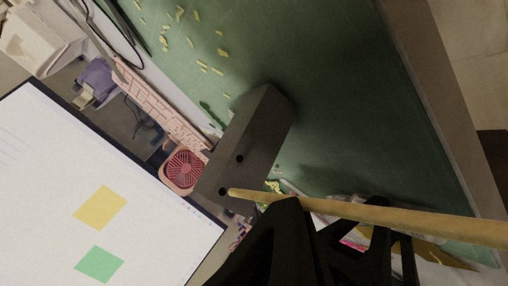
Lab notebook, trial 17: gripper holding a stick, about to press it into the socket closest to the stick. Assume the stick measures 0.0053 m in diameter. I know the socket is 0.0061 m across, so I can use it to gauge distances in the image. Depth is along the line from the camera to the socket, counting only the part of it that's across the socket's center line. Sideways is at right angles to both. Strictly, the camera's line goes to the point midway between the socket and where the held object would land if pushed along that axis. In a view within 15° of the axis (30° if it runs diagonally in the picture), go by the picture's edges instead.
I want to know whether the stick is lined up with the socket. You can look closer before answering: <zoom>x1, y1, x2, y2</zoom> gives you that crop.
<zoom>170, 150, 270, 250</zoom>
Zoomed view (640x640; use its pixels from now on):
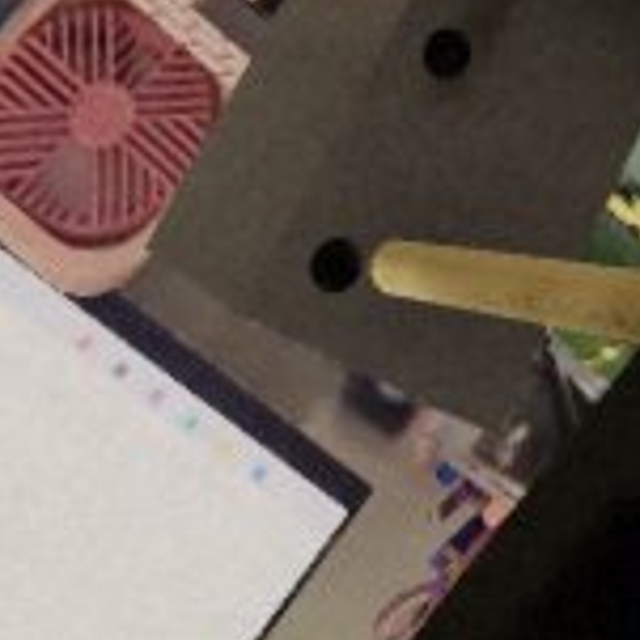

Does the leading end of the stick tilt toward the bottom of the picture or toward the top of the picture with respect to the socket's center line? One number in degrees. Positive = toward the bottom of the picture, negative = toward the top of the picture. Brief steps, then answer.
Leading end at (392, 266)
30 mm back along its center line: (546, 291)
If it were straight, that would be at (538, 336)
The difference has a component of 44.3 px toward the top of the picture
At about 12.14 px/mm, that's 44.3 / 12.14 = 3.6 mm
Its tail end leans asin(3.6 / 30) = 7° that way, so its leading end points toward the bottom of the picture
=> +7

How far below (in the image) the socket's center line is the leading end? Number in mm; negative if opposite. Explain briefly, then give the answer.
Leading end at (392, 266), socket at (336, 265)
Gap along the axis ≈ 13.7 mm
Pushed straight in, it lands at (342, 242)
Its miss has a component of 23.3 px toward the top of the picture
Scale that way ≈ 9.27 px/mm
Offset = 23.3 / 9.27 = 2.5 mm
=> -2.5

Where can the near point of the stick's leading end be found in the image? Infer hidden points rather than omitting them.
(371, 255)

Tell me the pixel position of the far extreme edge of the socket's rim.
(359, 276)

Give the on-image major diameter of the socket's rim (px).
58 px

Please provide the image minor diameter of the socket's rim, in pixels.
50 px

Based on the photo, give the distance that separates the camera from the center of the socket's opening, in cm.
16.0 cm

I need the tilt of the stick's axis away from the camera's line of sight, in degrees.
26°

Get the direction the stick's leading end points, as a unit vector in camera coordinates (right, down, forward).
[-0.52, 0.12, 0.84]

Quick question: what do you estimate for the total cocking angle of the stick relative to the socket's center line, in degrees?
7°
